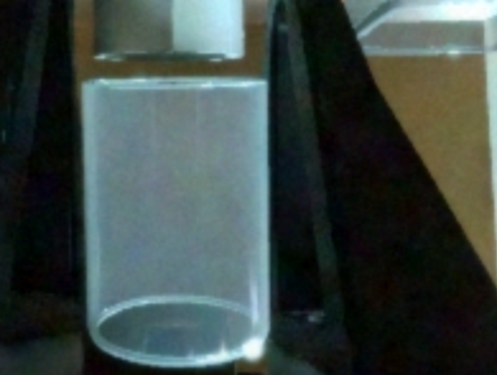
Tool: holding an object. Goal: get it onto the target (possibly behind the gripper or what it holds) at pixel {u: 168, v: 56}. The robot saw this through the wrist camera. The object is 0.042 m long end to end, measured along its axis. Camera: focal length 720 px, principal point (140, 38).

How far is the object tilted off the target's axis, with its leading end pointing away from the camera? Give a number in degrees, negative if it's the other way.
-4
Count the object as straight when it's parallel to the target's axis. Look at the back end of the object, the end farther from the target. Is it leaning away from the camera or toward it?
Away
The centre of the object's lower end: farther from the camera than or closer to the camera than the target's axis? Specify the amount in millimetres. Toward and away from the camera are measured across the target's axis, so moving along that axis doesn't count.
Can't tell exactly from this view: somewhere between 14 mm closer and 10 mm farther. I'd look again from closer, or from another side.
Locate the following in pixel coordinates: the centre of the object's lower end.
(173, 79)
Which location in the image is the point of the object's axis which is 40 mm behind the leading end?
(178, 320)
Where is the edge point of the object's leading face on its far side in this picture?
(173, 77)
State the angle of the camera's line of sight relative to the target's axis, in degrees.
86°
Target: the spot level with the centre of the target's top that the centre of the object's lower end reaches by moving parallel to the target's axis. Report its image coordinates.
(173, 55)
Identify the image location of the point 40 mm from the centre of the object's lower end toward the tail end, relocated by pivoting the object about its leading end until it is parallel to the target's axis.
(175, 325)
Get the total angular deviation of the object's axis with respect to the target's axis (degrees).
4°
